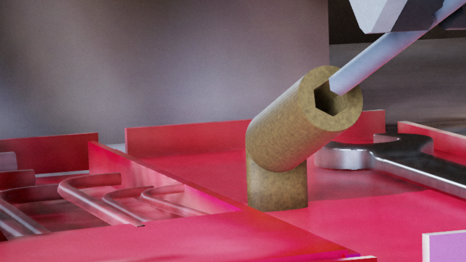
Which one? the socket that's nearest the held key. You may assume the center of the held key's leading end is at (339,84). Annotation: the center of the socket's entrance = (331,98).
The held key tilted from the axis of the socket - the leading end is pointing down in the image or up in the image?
down
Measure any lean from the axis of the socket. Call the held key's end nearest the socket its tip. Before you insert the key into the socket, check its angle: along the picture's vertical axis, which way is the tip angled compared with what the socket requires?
Down
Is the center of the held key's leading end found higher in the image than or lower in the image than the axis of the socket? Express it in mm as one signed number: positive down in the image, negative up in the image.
-1.9
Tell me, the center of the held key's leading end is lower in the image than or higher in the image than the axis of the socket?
higher
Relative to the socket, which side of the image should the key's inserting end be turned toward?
Right
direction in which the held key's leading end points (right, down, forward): [-0.36, 0.28, 0.89]
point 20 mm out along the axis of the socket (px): (359,75)
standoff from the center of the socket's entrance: 6.1 mm
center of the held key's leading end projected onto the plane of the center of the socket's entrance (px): (330,90)
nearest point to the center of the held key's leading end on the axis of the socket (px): (339,91)
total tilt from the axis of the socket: 4 degrees
